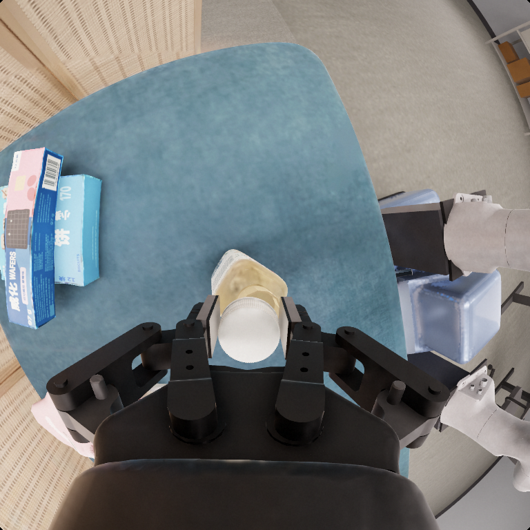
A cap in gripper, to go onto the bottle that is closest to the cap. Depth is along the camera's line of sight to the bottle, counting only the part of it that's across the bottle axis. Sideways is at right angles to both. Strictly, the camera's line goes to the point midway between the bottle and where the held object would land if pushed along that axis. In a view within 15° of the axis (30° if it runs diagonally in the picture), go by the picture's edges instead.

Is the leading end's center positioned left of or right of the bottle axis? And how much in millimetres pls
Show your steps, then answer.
Leading end at [249, 325], bottle at [260, 311]
Gap along the axis ≈ 23.9 mm
Pushed straight on, it lands at [244, 313]
Its miss has a component of 15.2 px left
Scale that way ≈ 1.36 px/mm
Offset = 15.2 / 1.36 = 11.2 mm
So: left, 11.2 mm
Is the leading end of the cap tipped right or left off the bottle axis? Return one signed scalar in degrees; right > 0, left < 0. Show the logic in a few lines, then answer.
Leading end at [249, 325]
10 mm back along its center line: [249, 330]
If it were straight, that would be at [251, 330]
The difference has a component of 2.4 px left
At about 1.64 px/mm, that's 2.4 / 1.64 = 1.5 mm
Its tail end leans asin(1.5 / 10) = 9° that way, so its leading end points right
So: 9
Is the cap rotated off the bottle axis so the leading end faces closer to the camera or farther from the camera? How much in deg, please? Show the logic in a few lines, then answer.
Leading end at [249, 325]
10 mm back along its center line: [249, 330]
If it were straight, that would be at [251, 330]
The difference has a component of 1.2 px closer to the camera
At about 1.51 px/mm, that's 1.2 / 1.51 = 0.8 mm
Its tail end leans asin(0.8 / 10) = 5° that way, so its leading end points farther from the camera
So: farther, 5°
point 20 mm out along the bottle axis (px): [266, 320]
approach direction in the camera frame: [-0.21, -0.12, 0.97]
